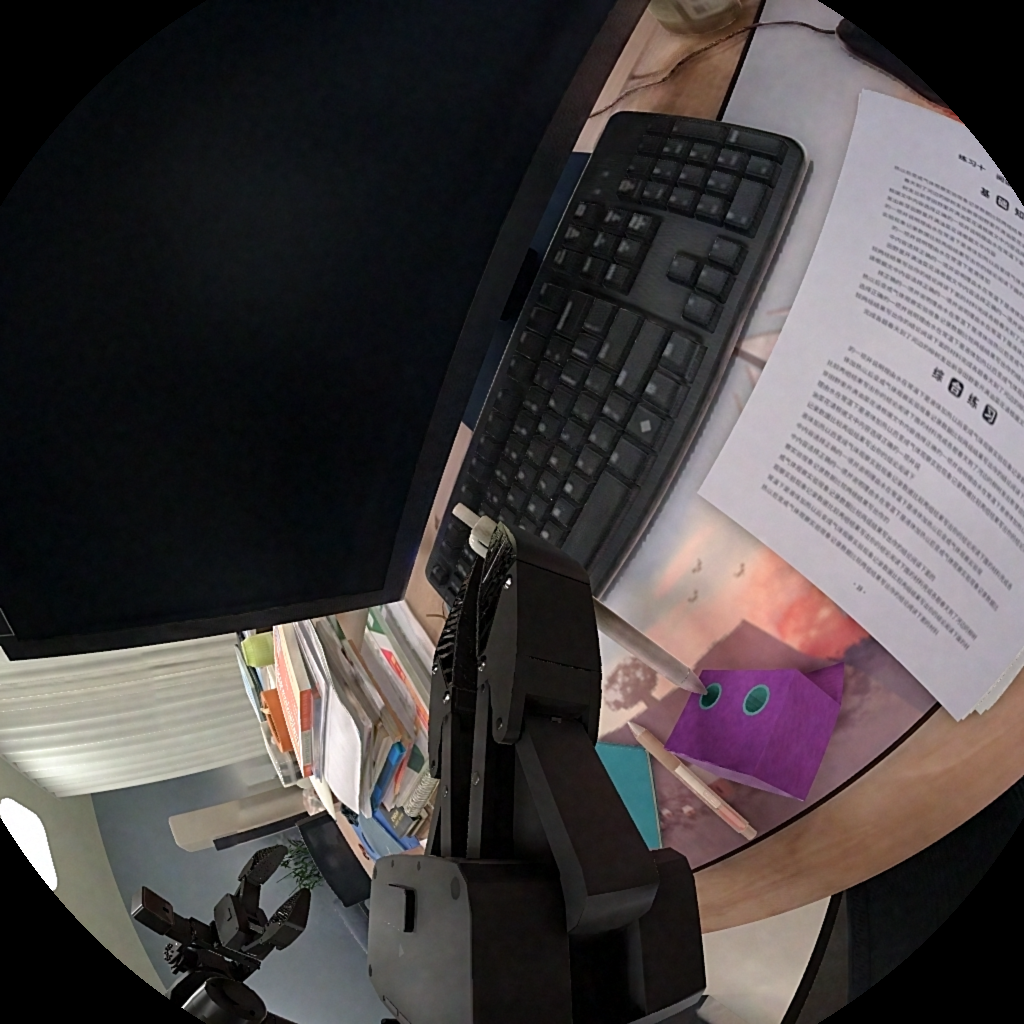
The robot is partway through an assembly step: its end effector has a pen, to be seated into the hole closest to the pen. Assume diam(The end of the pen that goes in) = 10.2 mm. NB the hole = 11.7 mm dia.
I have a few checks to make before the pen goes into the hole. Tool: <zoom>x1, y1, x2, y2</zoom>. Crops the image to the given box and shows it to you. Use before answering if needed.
<zoom>610, 640, 720, 750</zoom>
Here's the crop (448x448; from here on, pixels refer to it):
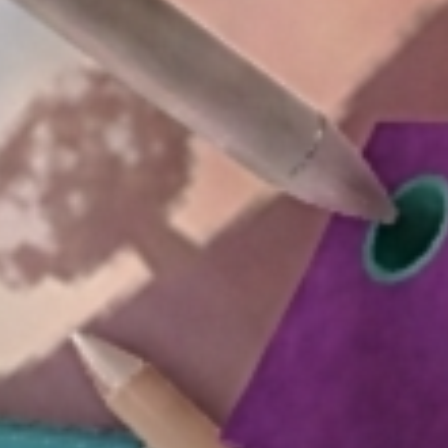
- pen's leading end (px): (393, 217)
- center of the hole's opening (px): (408, 228)
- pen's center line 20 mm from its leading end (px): (277, 135)
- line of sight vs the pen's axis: 57°
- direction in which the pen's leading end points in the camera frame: [0.80, 0.60, -0.07]
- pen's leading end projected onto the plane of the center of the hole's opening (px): (407, 227)
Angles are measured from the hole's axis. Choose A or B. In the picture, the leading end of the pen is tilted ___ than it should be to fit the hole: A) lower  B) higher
A
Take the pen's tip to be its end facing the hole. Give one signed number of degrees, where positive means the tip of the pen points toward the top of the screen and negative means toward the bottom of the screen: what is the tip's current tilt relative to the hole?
-2
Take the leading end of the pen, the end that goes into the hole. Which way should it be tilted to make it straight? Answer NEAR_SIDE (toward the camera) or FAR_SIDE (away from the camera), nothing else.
FAR_SIDE
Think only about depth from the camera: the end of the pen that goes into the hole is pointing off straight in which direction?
Toward the camera
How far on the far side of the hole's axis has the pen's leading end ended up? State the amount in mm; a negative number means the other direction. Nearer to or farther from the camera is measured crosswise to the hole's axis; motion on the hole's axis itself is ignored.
0.2
